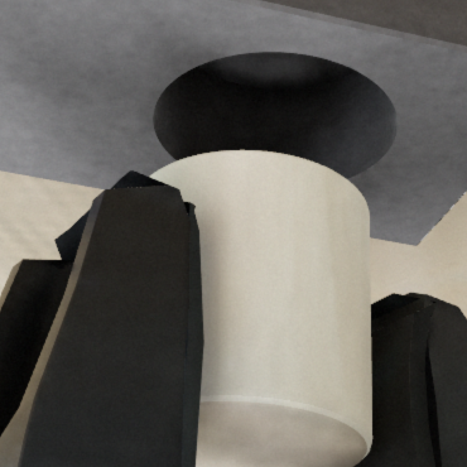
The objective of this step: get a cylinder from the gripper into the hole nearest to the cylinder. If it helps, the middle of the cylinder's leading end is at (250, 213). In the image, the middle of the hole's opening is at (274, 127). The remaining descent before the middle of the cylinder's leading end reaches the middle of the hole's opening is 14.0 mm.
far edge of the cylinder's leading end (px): (249, 268)
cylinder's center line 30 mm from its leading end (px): (238, 448)
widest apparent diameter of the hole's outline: 244 px
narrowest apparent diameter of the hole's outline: 138 px
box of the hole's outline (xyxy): [153, 52, 397, 190]
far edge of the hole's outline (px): (271, 190)
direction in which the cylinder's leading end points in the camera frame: [0.05, -0.85, 0.52]
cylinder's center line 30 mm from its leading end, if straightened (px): (240, 449)
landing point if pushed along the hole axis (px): (254, 120)
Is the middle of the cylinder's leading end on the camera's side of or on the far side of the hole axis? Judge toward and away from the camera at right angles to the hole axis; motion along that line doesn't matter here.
camera's side
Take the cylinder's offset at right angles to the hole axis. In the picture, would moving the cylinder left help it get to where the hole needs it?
No
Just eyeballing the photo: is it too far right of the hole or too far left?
It's too far left.
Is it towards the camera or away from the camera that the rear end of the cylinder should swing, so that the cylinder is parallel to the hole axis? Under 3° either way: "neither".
neither
